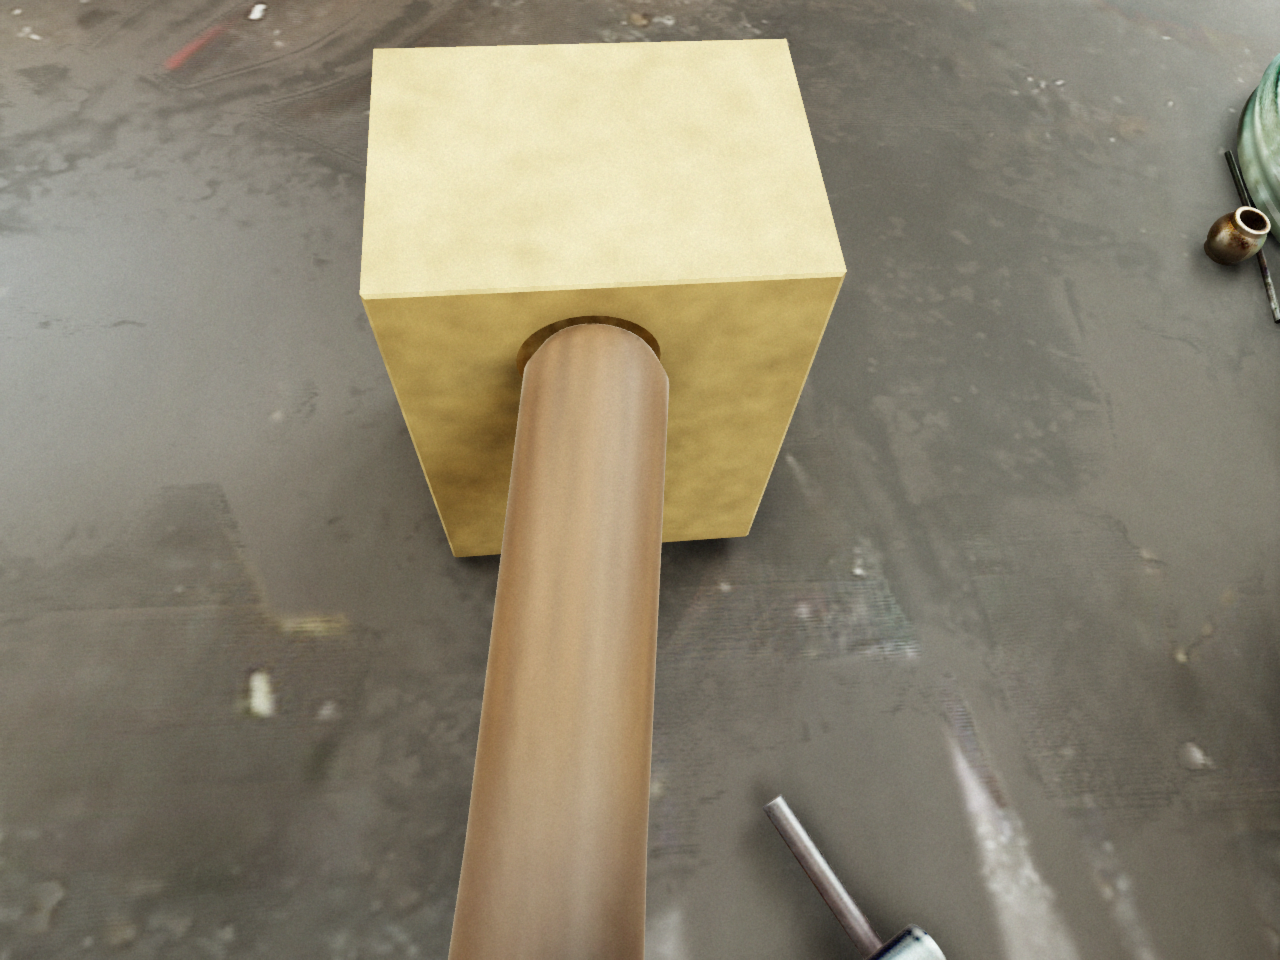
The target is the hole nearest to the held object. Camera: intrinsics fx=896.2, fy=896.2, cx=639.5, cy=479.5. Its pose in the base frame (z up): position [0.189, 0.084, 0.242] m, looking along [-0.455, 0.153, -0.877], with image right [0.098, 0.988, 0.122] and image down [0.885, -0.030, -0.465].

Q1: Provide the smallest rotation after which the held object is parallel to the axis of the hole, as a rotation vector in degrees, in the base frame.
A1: [0, 0, 9]

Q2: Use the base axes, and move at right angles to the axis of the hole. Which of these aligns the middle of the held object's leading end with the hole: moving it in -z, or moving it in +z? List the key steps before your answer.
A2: Move right ≈ -1.6 mm, along [0.00, 0.99, 0.13]
Move away from the camera ≈ 3.9 mm, along [0.00, 0.13, -0.99]
z: -1.6 × 0.13 + 3.9 × -0.99 = -4.1 mm
Answer: -z

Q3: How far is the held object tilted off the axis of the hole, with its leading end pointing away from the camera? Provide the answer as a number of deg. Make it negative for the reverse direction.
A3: 1

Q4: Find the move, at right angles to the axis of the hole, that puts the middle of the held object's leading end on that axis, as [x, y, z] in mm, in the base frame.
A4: [0.0, -1.1, -4.1]

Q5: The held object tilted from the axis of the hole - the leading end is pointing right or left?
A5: Right

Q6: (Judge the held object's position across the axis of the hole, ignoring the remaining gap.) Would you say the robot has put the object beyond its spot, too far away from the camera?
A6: No

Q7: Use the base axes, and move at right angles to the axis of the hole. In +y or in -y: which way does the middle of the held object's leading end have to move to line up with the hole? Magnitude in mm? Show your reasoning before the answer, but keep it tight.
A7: Move right ≈ -1.6 mm, along [0.00, 0.99, 0.13]
Move away from the camera ≈ 3.9 mm, along [0.00, 0.13, -0.99]
y: -1.6 × 0.99 + 3.9 × 0.13 = -1.1 mm
Answer: -y, 1.1 mm

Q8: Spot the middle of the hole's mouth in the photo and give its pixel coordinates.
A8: (588, 360)

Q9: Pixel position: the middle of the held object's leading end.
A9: (598, 356)

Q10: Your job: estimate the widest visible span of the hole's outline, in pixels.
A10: 144 px

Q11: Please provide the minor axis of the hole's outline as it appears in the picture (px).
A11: 84 px

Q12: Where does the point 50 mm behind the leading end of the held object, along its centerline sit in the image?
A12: (570, 676)

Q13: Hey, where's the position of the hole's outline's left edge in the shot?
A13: (516, 366)

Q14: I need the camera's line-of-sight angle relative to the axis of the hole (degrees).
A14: 55 degrees

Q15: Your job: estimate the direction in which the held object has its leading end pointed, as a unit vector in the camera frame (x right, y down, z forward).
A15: [0.05, -0.88, 0.48]

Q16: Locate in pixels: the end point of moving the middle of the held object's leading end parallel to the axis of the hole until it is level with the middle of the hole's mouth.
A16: (597, 345)

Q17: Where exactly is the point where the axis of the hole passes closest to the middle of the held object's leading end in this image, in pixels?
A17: (589, 371)

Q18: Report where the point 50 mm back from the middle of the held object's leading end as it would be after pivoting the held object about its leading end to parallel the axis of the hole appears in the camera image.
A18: (628, 677)
